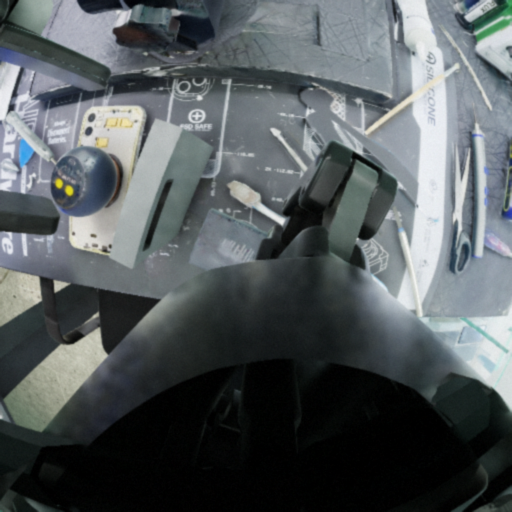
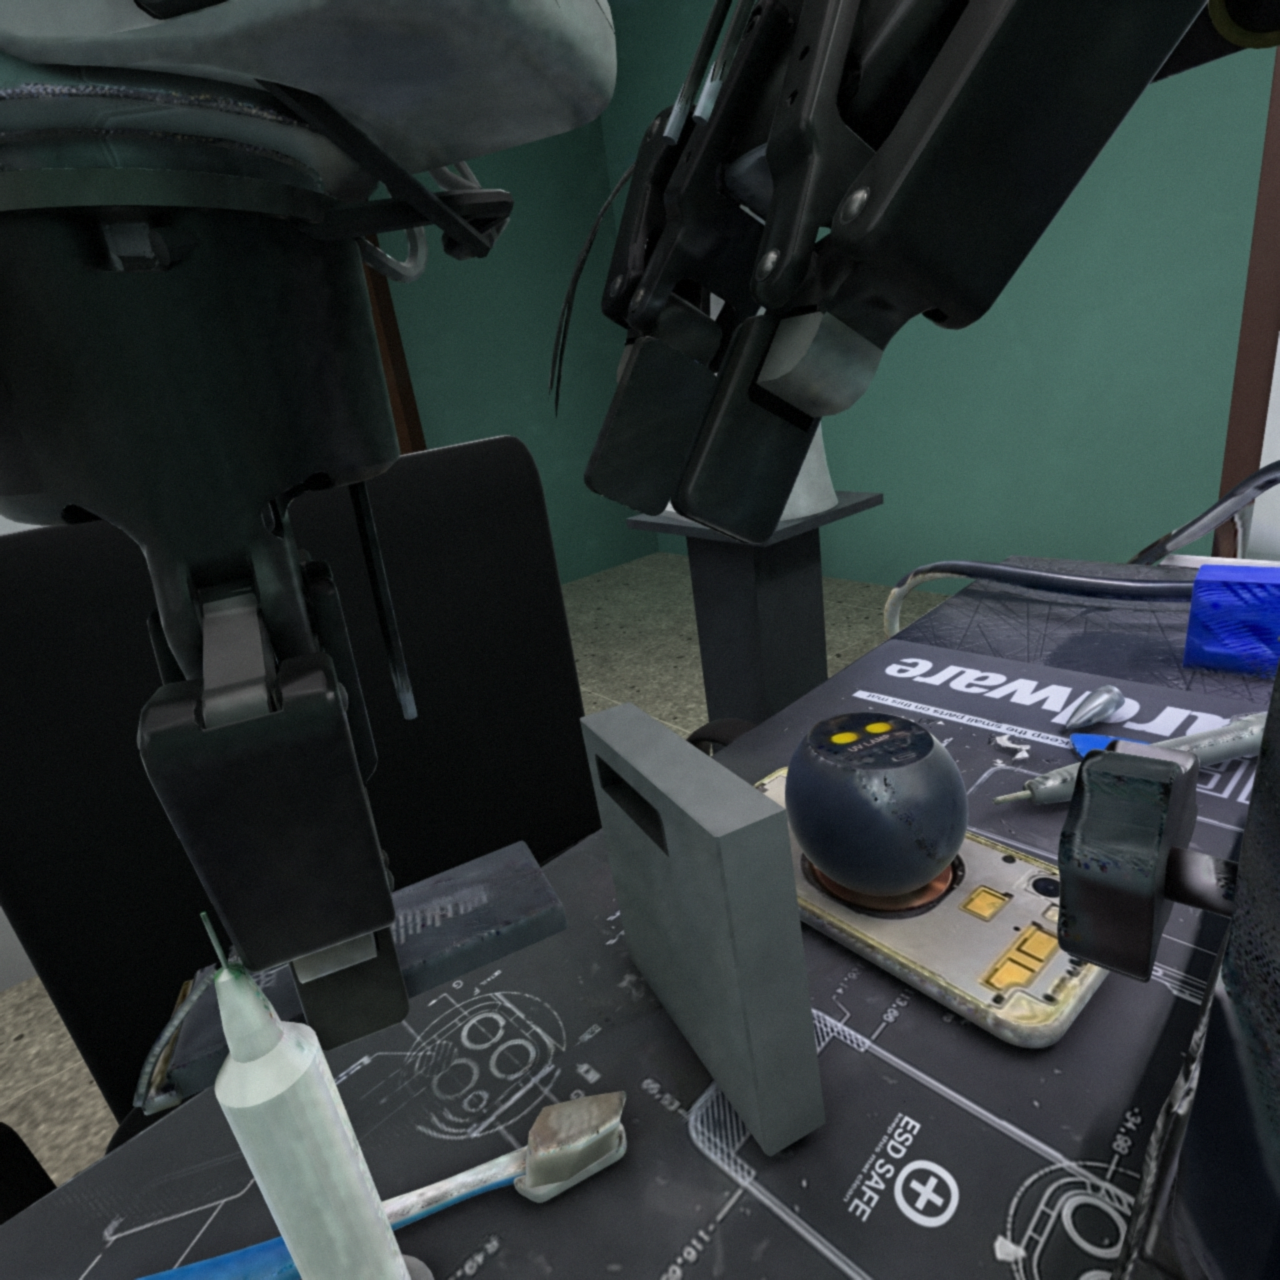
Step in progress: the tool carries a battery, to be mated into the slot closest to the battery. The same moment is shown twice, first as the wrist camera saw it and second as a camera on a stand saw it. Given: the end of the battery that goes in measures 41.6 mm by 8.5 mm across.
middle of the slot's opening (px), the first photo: (156, 215)
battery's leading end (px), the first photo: (198, 235)
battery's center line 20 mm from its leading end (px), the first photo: (224, 247)
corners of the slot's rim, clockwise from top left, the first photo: (165, 182), (172, 181), (150, 245), (142, 250)
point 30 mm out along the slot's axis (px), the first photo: (199, 235)
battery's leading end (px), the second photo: (546, 878)
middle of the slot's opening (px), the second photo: (627, 799)
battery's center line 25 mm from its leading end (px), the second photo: (461, 913)
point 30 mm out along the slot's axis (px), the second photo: (528, 836)
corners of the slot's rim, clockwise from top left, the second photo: (595, 753), (658, 812), (665, 852), (602, 788)
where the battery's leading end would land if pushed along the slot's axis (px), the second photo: (630, 844)
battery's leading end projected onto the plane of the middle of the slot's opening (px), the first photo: (164, 219)
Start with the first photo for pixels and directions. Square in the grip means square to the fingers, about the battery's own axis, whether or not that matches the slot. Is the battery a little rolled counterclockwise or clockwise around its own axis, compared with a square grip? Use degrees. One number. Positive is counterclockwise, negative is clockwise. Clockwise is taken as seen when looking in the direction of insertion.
5.4
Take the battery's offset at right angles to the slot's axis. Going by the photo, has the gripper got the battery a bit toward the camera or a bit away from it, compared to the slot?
A bit away from the camera, 19.2 mm.
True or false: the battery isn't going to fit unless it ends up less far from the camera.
True
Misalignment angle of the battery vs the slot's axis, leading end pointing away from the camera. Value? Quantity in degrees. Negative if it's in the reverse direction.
-0.5
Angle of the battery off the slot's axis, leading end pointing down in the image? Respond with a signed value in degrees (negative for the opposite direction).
0.2
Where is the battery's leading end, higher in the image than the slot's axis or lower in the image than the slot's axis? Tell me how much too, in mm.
0.4 mm lower
